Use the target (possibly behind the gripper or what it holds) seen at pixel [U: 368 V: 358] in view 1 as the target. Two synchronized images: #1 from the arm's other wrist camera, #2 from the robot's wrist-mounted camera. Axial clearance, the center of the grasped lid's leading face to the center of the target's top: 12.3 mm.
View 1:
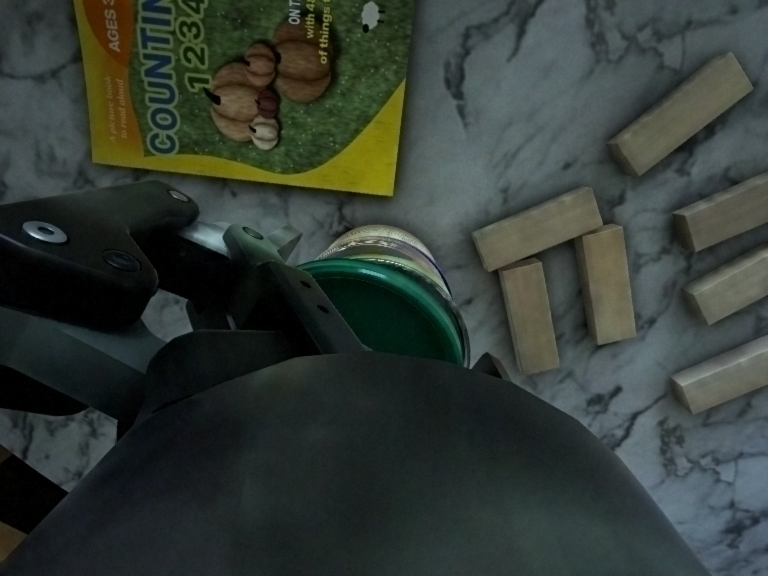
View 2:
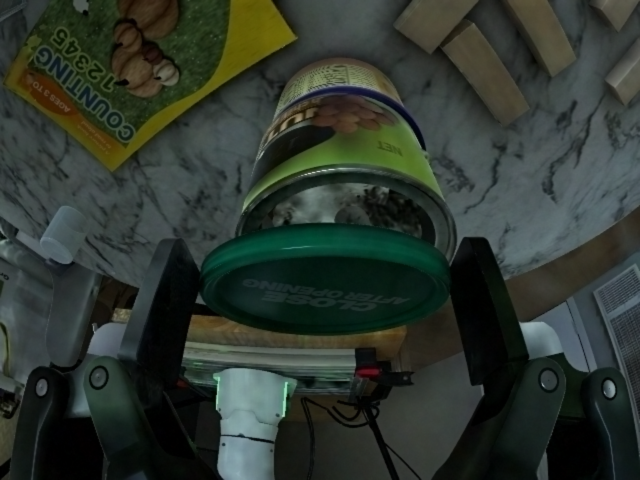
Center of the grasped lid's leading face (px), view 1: (349, 361)
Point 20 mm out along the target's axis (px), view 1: (365, 380)
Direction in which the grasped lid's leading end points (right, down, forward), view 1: [0.12, -0.43, 0.90]
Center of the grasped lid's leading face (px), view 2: (325, 288)
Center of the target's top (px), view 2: (346, 260)
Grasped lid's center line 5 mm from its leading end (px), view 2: (325, 302)
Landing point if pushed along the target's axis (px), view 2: (325, 261)
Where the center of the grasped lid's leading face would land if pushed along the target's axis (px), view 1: (352, 349)
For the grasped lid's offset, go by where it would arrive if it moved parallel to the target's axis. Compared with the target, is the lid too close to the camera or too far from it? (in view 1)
Too close
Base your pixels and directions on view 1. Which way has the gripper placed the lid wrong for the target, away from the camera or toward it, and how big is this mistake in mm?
Toward the camera, 2.7 mm.
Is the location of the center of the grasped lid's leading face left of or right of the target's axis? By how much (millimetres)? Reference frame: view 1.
Left, 7.3 mm
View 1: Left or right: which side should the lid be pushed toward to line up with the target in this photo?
right
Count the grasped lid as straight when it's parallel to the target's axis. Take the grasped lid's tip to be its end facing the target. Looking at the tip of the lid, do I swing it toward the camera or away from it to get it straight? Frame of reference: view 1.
Away
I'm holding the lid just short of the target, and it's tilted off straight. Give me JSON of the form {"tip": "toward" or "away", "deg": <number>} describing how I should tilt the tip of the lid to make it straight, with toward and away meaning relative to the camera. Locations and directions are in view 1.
{"tip": "away", "deg": 11}
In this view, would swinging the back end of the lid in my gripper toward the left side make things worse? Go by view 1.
Yes
